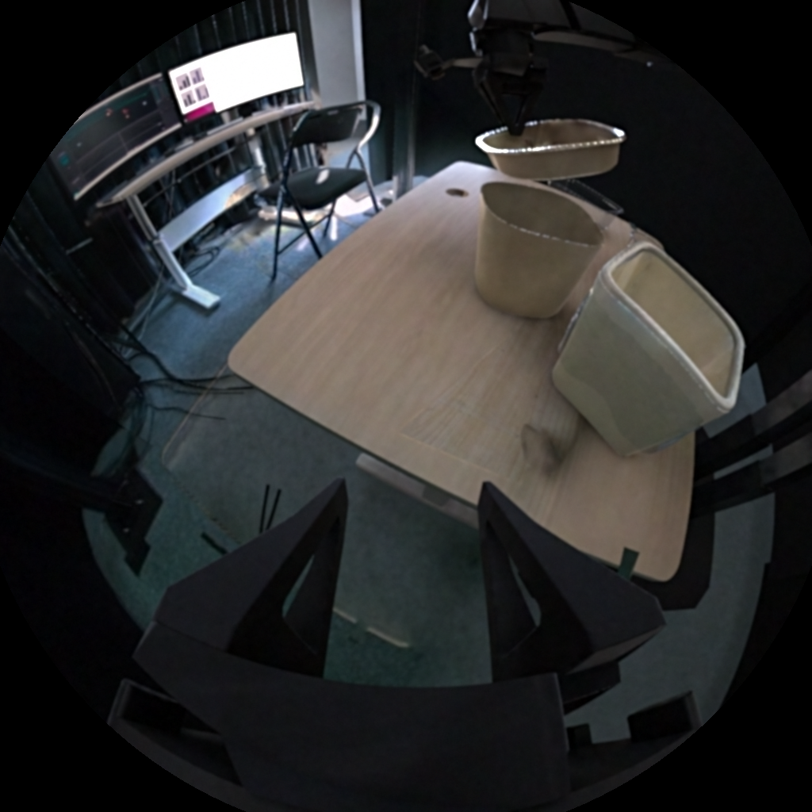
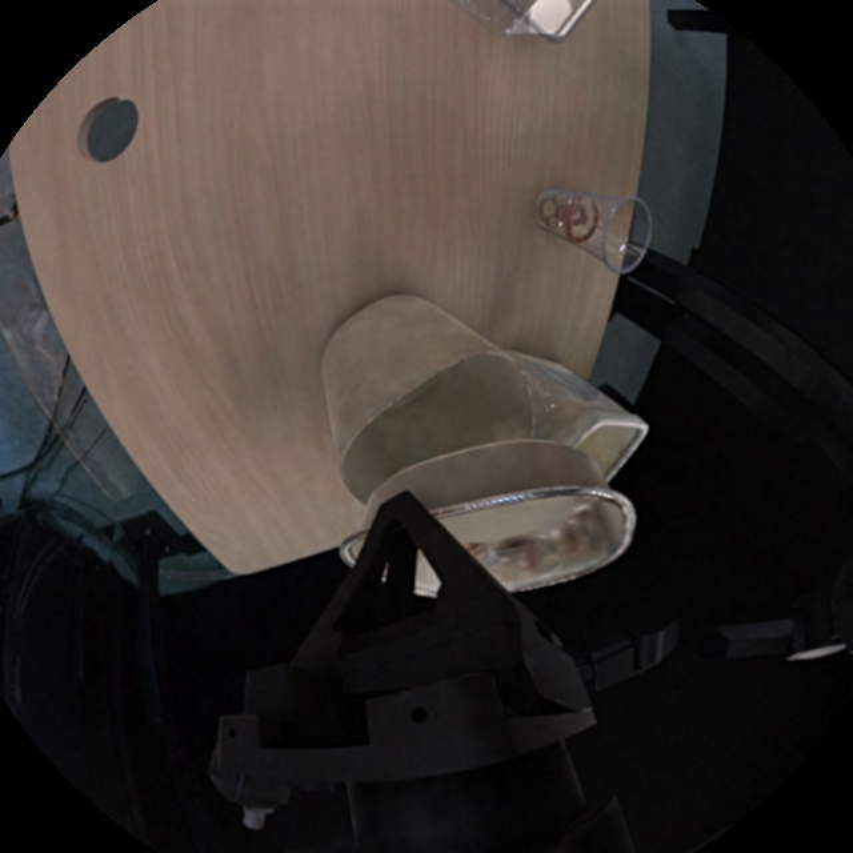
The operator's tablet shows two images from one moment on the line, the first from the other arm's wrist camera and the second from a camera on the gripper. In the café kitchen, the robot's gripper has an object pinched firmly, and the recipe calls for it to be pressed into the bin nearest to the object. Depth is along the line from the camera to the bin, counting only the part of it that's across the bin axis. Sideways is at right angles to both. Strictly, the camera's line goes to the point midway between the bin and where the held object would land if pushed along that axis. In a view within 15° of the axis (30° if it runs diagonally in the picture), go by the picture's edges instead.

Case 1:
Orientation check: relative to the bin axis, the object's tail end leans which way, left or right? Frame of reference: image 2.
left
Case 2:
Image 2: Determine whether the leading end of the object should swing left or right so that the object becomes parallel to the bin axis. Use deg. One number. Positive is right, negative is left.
-24.6
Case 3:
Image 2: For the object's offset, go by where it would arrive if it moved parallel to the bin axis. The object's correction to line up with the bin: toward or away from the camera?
Away
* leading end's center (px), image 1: [553, 161]
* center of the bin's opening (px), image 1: [543, 208]
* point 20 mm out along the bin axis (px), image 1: [547, 193]
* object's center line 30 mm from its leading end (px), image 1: [547, 136]
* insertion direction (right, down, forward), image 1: [0.00, 0.44, 0.90]
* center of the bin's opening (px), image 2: [451, 452]
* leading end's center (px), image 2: [492, 507]
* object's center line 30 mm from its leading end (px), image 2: [497, 556]
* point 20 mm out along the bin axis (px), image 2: [465, 472]
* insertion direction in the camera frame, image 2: [-0.42, -0.63, 0.66]
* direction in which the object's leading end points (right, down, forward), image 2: [-0.01, -0.76, 0.65]
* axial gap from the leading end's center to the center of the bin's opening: 58.4 mm
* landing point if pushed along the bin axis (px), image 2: [446, 442]
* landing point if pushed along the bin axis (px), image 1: [541, 204]
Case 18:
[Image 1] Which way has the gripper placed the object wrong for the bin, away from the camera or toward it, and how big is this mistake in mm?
Away from the camera, 12.2 mm.
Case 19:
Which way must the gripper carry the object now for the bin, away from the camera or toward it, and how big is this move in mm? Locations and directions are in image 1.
Toward the camera, 12.2 mm.
